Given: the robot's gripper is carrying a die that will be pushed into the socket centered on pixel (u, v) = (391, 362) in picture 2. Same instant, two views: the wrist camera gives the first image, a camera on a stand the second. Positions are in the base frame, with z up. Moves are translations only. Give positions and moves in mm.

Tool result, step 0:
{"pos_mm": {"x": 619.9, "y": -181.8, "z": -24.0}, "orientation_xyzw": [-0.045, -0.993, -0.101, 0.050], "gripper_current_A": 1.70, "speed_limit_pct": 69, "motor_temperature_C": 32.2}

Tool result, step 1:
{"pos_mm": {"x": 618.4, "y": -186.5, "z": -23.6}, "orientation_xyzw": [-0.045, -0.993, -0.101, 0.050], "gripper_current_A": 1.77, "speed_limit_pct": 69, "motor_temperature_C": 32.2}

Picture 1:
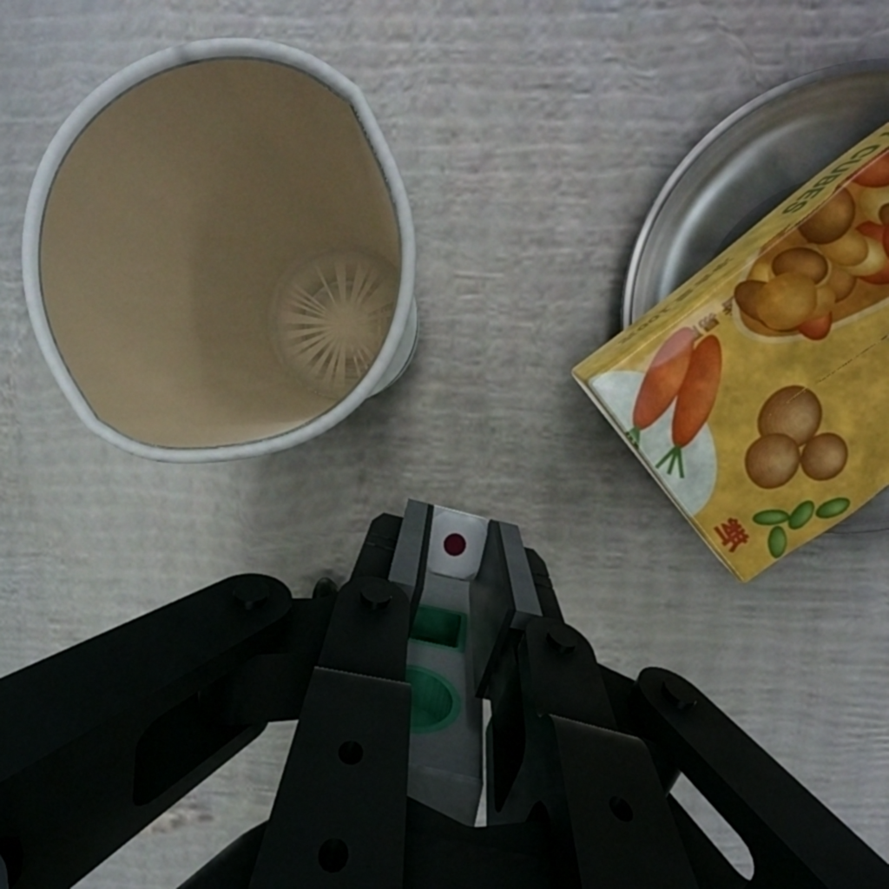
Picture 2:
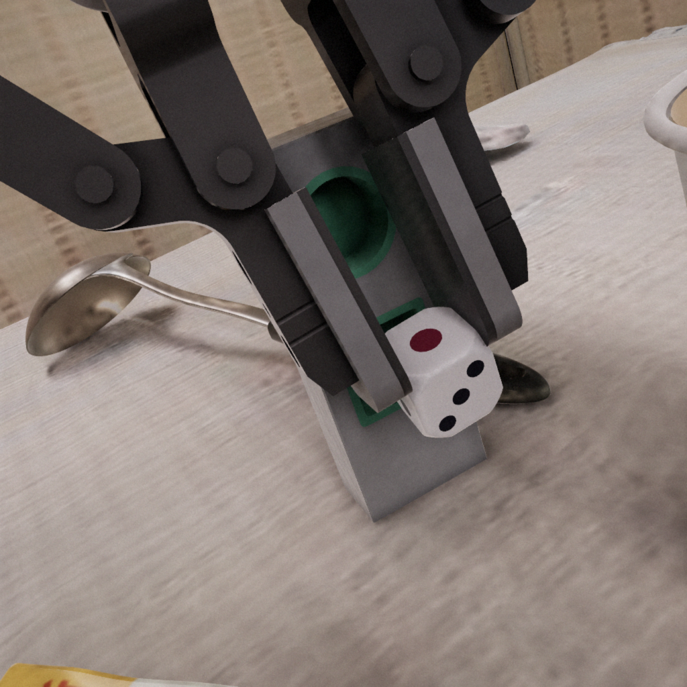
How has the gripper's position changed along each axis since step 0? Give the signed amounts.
{"x": -1.5, "y": -4.7, "z": 0.4}
